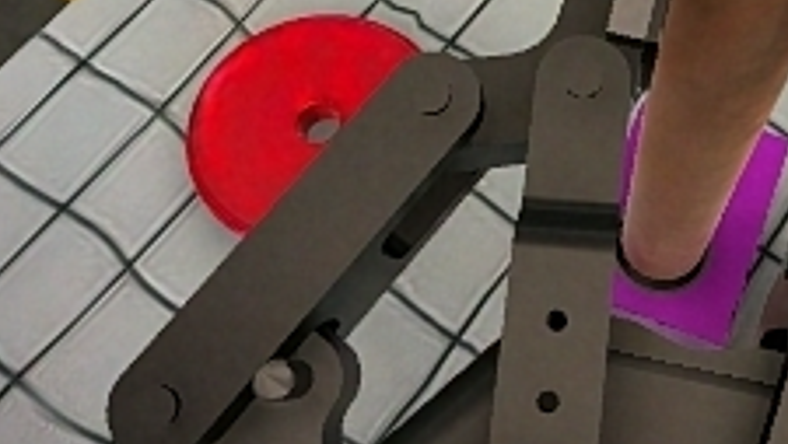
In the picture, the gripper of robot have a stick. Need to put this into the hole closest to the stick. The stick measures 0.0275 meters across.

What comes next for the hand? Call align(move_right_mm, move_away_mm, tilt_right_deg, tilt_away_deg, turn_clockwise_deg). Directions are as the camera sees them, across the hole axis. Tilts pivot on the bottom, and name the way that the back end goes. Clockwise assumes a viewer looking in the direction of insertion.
align(0.0, -0.4, -1, 0, 0)

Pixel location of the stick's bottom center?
(662, 240)

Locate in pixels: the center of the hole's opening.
(661, 244)

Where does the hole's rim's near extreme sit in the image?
(649, 288)

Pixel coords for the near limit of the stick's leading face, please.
(652, 279)

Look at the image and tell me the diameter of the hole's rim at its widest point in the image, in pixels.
94

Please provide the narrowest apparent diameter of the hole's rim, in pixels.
89

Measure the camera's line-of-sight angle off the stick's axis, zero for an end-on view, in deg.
18

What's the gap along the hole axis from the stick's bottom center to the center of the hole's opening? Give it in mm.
Can't tell exactly from this far: roughly 0 to 17 mm. A closer look would help.

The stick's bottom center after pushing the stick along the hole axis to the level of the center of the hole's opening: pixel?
(662, 243)
